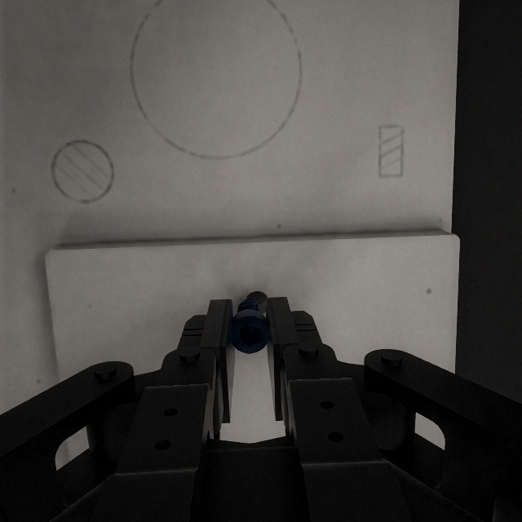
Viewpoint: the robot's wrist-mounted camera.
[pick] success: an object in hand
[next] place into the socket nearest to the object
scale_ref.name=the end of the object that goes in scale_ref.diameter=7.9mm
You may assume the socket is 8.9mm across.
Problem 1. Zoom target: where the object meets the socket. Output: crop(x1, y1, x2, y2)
crop(200, 270, 300, 370)
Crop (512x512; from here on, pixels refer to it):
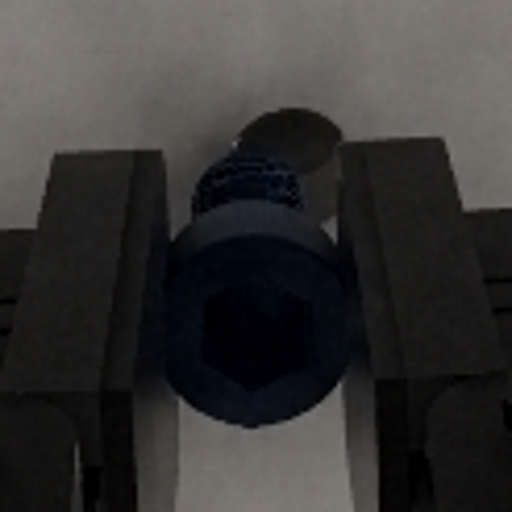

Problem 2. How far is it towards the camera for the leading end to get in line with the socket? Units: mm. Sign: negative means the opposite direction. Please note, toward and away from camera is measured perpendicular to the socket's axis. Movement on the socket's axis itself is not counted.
2

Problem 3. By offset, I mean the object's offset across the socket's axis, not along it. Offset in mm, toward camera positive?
-2 mm

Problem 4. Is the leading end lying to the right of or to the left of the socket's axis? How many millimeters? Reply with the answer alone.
left, 3 mm

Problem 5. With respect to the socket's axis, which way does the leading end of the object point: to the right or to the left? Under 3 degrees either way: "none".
none

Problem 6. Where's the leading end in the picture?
(247, 203)

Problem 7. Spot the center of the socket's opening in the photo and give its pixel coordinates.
(292, 170)

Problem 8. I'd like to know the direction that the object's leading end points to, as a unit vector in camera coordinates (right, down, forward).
[-0.04, -0.18, 0.98]

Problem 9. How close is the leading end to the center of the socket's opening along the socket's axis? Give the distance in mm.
3 mm

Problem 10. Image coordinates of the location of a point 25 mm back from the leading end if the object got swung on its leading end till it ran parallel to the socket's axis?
(249, 316)

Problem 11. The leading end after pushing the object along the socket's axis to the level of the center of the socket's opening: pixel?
(247, 193)
